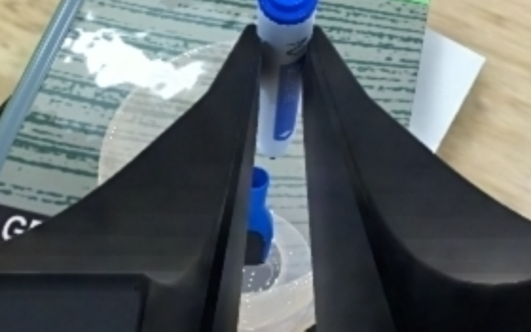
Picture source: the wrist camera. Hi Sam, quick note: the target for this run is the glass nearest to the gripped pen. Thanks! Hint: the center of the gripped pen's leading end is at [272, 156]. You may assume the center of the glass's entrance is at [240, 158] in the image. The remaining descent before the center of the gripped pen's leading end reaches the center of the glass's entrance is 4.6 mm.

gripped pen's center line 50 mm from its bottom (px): [278, 90]
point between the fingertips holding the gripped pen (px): [280, 38]
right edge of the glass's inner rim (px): [370, 153]
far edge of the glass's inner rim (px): [239, 45]
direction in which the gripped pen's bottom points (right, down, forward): [-0.09, 0.44, 0.89]
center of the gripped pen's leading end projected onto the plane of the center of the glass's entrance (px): [272, 162]
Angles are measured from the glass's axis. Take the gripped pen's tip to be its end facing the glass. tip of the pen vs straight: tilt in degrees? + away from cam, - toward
+6°
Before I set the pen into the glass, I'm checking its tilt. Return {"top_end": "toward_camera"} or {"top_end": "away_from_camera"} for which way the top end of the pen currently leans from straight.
{"top_end": "toward_camera"}
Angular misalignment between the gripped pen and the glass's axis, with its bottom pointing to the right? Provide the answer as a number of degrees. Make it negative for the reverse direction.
-1
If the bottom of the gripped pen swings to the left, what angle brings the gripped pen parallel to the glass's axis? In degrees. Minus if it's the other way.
-1
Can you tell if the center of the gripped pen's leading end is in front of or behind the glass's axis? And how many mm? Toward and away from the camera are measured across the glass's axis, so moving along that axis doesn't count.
in front, 1.6 mm
